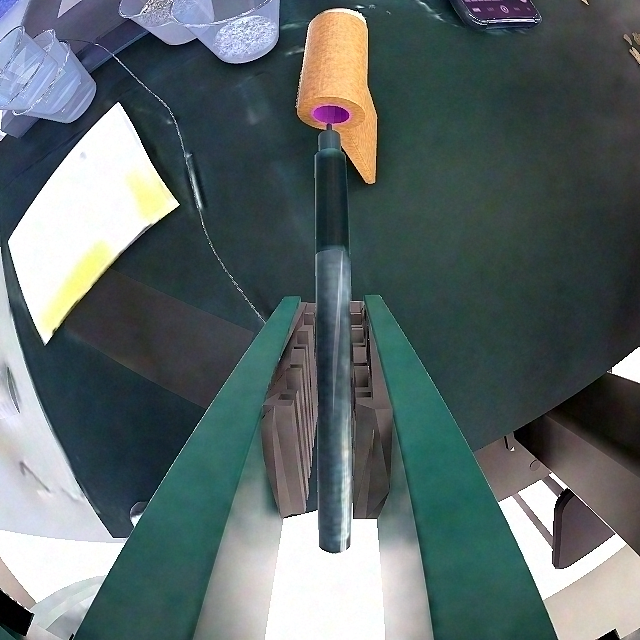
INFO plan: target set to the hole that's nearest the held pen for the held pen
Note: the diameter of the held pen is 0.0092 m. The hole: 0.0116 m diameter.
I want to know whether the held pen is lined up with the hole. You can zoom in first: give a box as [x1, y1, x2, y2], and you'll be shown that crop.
[260, 70, 400, 210]
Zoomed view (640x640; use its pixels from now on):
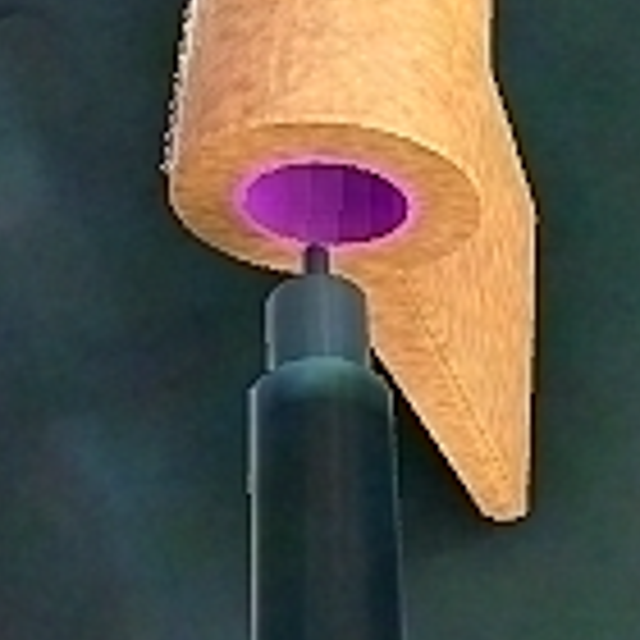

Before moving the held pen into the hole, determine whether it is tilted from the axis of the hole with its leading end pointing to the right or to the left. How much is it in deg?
left, 5°

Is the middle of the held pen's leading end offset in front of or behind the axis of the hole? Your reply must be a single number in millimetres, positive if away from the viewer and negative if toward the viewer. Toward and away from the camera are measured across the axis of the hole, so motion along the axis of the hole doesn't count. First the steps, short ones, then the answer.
Leading end at (315, 246), hole at (326, 205)
Gap along the axis ≈ 3.6 mm
Pushed straight in, it lands at (318, 204)
Its miss has a component of 0.3 px toward the viewer
Scale that way ≈ 7.05 px/mm
Offset = 0.3 / 7.05 = 0.0 mm
So: 0.0

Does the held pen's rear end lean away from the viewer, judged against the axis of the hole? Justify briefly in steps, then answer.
If it were straight, the held pen would be seen about 60° from end-on
It's seen about 48° from end-on
Its rear end leans 60 - 48 = 12° toward the viewer, so its leading end points away from the viewer
So: no
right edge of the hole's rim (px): (409, 212)
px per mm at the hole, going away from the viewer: 7.0
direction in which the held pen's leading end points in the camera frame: [-0.01, -0.99, 0.12]
